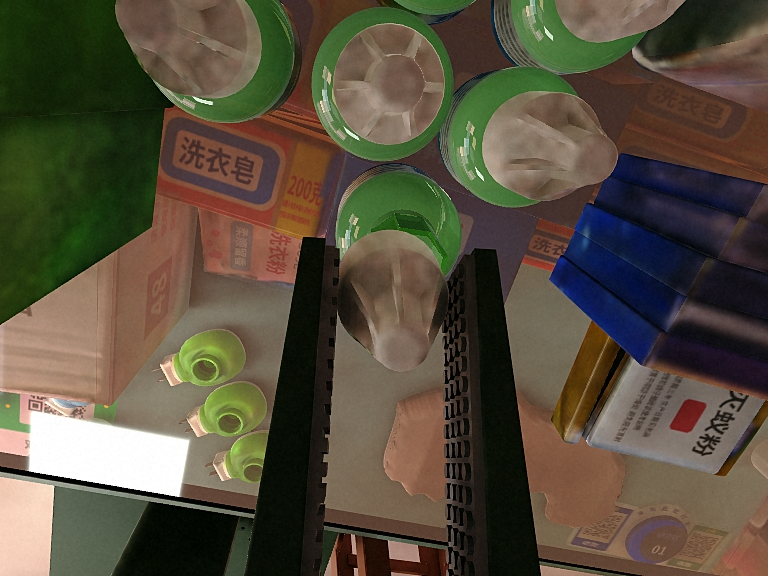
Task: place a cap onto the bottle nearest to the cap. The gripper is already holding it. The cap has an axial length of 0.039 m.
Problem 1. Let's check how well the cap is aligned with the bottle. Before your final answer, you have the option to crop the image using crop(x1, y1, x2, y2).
crop(290, 160, 500, 370)
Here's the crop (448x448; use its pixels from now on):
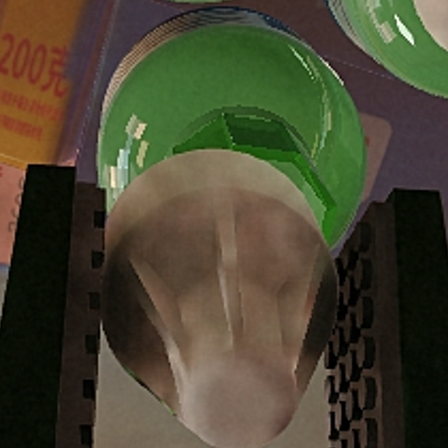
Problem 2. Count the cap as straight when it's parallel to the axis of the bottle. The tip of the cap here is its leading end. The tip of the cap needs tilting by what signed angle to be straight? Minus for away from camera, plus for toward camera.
+2°
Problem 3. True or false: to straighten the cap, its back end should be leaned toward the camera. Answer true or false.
false
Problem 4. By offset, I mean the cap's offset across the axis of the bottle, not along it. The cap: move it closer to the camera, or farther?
Closer
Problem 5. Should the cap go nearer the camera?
Yes
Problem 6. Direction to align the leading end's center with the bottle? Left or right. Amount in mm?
6 mm right
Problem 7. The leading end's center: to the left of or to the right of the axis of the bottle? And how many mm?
6 mm left
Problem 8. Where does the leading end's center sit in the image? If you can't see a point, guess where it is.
x=210, y=256
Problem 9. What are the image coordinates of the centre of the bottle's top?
x=252, y=226
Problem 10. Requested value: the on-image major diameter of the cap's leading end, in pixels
220
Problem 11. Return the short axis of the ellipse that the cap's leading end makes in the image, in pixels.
206
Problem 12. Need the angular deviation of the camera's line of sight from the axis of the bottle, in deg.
20
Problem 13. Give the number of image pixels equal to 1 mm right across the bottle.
8.1
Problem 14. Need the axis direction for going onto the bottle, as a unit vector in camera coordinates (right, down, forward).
[-0.06, -0.37, 0.93]
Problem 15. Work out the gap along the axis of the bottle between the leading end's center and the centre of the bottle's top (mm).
3
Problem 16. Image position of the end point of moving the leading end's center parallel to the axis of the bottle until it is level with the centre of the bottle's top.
x=209, y=248
